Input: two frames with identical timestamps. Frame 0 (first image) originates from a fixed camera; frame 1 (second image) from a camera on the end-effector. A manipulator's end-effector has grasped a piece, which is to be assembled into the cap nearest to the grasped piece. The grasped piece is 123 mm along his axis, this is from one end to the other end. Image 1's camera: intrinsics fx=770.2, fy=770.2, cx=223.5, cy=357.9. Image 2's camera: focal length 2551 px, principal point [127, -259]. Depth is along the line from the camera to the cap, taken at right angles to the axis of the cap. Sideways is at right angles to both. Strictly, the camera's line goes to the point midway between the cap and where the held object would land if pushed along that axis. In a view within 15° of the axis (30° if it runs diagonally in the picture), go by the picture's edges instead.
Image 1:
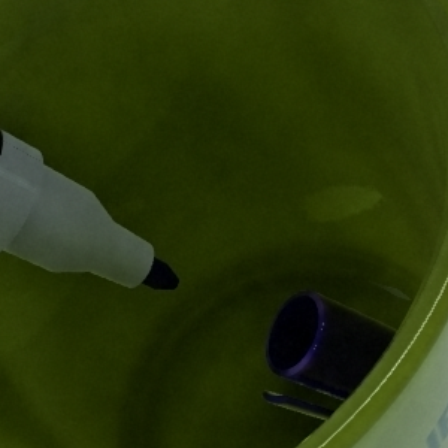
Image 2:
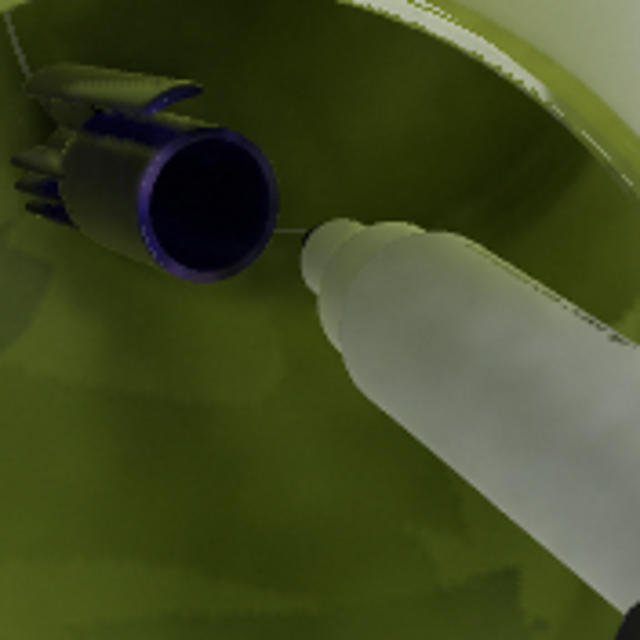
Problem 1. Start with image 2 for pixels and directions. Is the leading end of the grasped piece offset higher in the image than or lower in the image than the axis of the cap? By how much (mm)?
0.0 mm

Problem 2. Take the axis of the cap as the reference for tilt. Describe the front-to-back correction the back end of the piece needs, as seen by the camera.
Leaning away from the camera

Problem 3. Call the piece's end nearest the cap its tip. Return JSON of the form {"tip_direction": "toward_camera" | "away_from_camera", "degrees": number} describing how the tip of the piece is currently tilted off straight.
{"tip_direction": "away_from_camera", "degrees": 5}

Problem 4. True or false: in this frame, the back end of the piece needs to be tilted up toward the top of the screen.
True

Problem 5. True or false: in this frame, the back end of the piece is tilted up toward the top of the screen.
False
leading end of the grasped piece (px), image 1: [177, 284]
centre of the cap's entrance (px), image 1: [292, 332]
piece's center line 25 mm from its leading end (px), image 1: [35, 213]
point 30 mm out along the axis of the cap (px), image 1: [137, 267]
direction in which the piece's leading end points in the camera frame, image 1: [0.73, 0.32, 0.61]
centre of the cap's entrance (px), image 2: [210, 205]
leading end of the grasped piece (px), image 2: [311, 239]
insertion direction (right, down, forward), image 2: [-0.38, 0.03, 0.93]
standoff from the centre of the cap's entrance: 23.0 mm
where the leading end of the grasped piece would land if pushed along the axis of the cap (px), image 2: [208, 205]
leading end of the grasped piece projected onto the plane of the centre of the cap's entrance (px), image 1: [293, 332]
